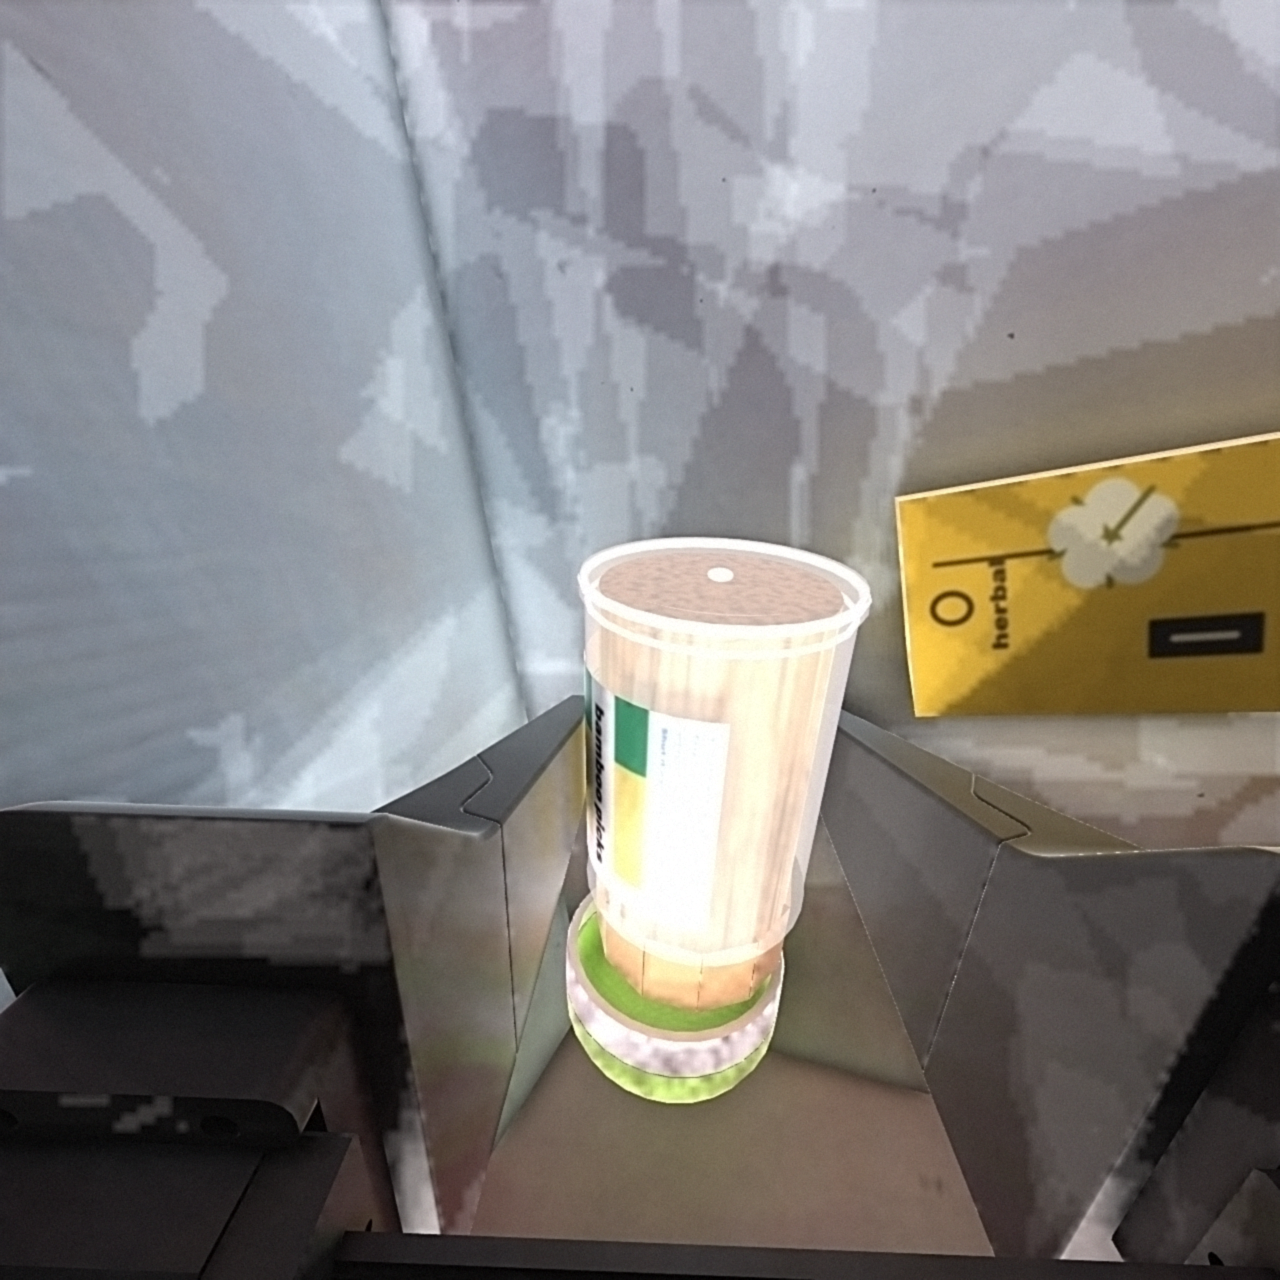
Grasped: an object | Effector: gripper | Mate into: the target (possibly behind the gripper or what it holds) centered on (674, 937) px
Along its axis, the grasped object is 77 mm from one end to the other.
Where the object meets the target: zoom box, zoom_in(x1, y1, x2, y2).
zoom_in(390, 460, 1090, 1160)
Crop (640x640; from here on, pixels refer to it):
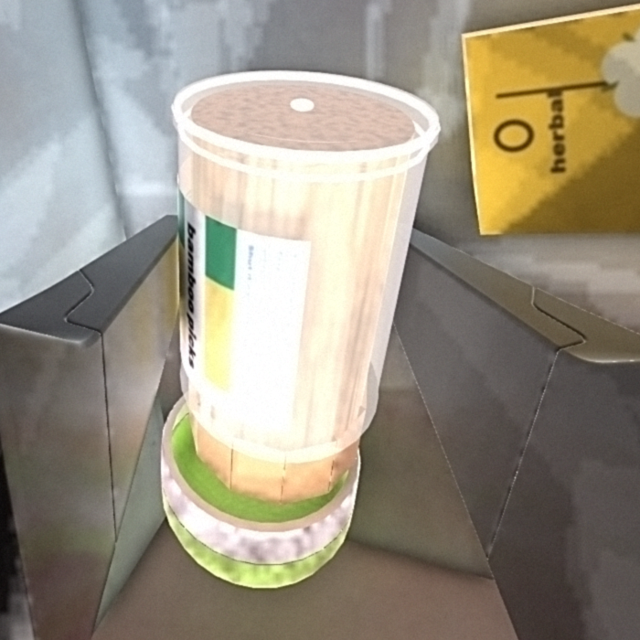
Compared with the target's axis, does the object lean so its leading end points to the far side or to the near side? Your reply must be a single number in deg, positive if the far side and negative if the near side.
8
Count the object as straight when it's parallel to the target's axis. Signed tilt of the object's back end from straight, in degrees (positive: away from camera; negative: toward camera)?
-8°
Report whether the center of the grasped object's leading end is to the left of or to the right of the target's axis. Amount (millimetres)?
right, 2.6 mm
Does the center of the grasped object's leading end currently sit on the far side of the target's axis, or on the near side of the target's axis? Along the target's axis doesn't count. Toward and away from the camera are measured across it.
far side
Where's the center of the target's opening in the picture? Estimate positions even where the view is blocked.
(260, 436)
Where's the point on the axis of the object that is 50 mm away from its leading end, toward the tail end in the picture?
(290, 236)
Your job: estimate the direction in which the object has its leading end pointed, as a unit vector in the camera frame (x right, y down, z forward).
[-0.03, 0.91, 0.41]
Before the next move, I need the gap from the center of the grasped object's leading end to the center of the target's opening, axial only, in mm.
3.0 mm
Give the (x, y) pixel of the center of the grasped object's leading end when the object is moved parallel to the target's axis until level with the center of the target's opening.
(272, 427)
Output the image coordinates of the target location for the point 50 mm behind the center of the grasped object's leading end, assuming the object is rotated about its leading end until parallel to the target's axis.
(291, 220)
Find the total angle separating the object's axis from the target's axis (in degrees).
8°
